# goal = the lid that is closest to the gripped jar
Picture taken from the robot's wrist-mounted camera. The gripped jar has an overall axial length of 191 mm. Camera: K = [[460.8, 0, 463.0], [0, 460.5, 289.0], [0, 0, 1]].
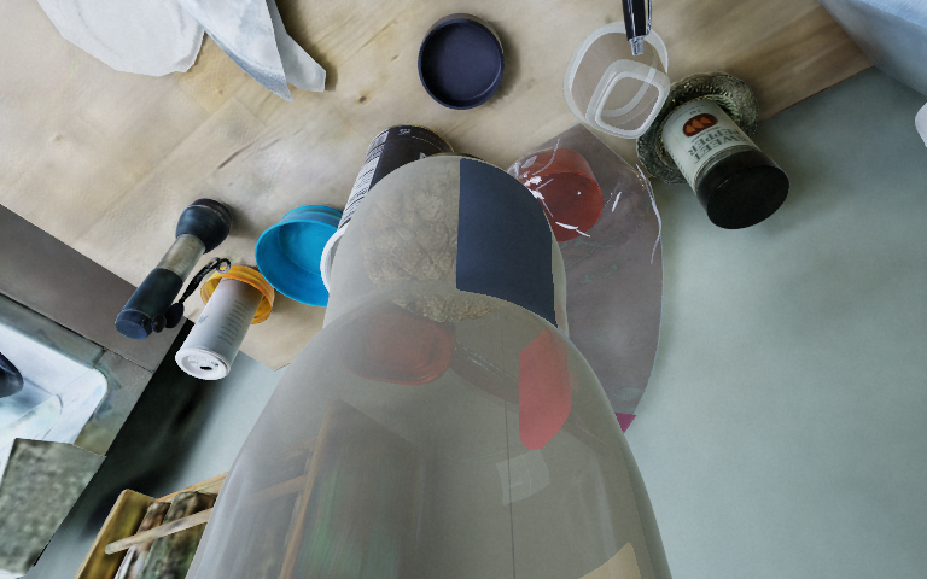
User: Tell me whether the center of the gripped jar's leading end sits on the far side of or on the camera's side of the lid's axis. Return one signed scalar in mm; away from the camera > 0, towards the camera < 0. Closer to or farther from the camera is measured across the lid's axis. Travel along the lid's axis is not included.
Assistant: +4.8

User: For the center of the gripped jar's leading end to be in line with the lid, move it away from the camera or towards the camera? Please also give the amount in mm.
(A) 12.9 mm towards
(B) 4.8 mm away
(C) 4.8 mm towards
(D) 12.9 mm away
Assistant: C

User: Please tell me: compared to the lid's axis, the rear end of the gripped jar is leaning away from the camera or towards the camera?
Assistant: Towards

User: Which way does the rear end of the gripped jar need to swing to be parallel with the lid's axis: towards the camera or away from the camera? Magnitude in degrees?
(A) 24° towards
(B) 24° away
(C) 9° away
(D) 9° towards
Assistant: C

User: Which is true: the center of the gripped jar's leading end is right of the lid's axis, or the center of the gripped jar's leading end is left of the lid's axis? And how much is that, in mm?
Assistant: 0.7 mm right

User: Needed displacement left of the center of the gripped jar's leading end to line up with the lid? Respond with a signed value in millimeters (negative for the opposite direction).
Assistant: +0.7
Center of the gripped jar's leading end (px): (452, 211)
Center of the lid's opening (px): (460, 67)
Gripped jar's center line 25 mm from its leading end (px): (451, 236)
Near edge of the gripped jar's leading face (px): (456, 151)
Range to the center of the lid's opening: 38.1 cm

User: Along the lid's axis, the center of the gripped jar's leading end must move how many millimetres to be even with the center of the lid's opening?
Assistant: Can't tell exactly from this far: about 168 to 207 mm. A closer look would settle it.
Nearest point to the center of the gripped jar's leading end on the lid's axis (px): (451, 202)
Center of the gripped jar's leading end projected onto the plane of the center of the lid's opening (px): (461, 74)
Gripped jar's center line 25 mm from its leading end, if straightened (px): (450, 244)
